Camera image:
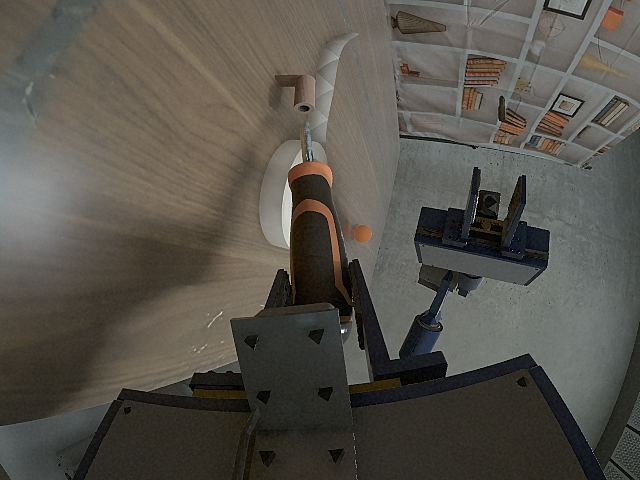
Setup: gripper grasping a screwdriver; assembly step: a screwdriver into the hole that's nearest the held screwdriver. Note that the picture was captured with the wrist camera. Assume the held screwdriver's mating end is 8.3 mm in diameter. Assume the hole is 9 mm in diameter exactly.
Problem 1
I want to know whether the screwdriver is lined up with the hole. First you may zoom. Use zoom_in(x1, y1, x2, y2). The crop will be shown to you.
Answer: zoom_in(250, 70, 350, 170)
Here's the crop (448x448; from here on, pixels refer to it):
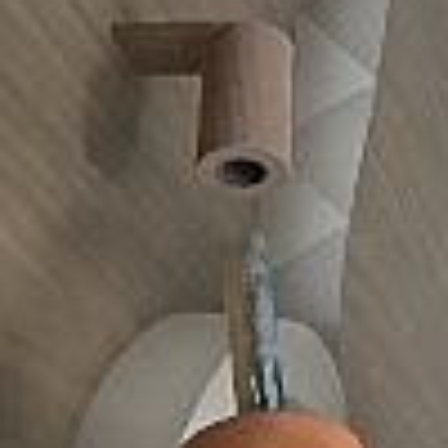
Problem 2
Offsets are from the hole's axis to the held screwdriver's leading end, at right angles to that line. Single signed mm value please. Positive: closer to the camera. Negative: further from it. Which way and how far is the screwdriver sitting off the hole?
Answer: -7
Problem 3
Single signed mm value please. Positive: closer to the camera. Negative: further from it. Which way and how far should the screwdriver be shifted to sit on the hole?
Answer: 7
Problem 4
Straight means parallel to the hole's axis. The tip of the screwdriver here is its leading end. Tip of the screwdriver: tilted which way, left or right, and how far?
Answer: 6° to the left
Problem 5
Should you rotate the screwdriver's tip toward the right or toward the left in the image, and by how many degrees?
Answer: Toward the right, 6°
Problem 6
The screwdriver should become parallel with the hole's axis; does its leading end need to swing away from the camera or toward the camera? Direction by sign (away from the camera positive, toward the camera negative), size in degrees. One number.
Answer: -12
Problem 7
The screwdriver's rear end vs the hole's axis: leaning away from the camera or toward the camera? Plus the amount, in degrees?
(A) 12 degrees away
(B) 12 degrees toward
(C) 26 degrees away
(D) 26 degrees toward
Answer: B
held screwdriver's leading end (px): (243, 245)
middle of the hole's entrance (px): (242, 172)
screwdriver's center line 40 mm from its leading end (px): (261, 417)
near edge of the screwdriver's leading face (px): (243, 230)
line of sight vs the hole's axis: 55 degrees
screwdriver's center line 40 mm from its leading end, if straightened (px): (236, 441)
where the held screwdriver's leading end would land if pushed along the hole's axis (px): (245, 192)
